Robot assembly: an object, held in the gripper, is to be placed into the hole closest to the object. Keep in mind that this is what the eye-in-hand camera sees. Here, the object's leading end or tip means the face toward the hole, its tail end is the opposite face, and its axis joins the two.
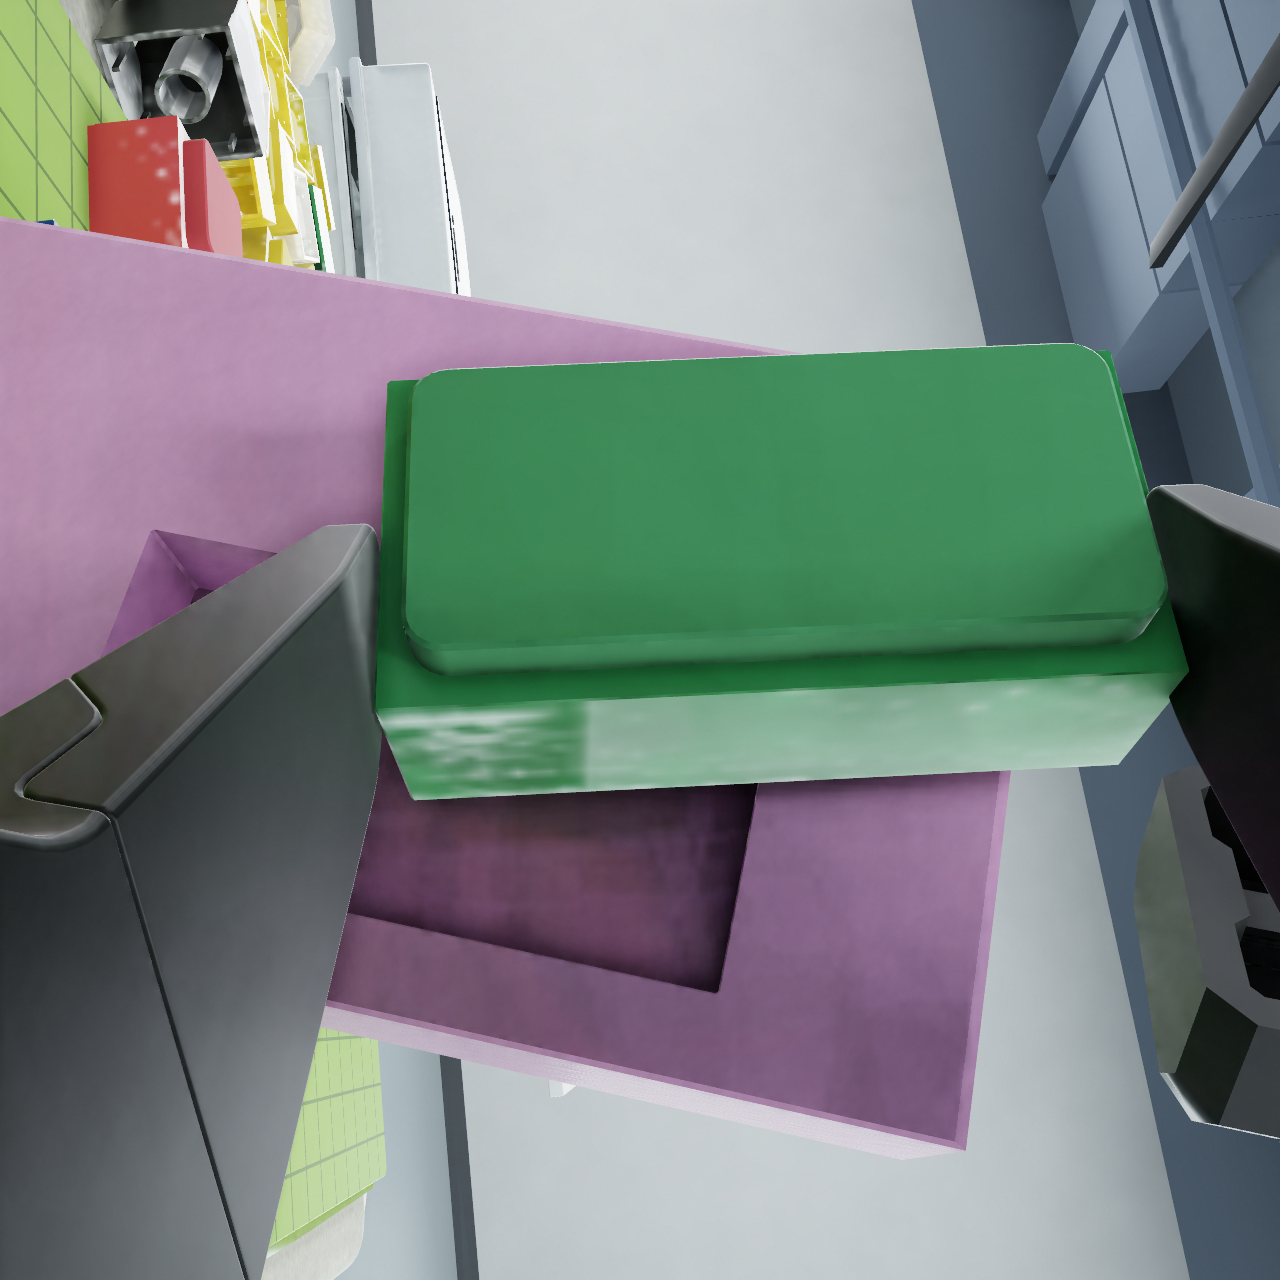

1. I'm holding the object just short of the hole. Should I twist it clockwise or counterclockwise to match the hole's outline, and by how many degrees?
Clockwise, 15 degrees.
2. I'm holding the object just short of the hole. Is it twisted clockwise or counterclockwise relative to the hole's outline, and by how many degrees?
Counterclockwise, 15 degrees.
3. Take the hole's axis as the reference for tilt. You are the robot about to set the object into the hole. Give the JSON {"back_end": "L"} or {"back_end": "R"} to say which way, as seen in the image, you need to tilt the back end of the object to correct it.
{"back_end": "L"}
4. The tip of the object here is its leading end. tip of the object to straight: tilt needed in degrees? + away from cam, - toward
+5°
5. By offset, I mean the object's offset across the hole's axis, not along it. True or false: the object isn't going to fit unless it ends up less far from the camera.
True
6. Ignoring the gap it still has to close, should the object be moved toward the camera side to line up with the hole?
Yes
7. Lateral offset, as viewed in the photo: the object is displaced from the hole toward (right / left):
Right
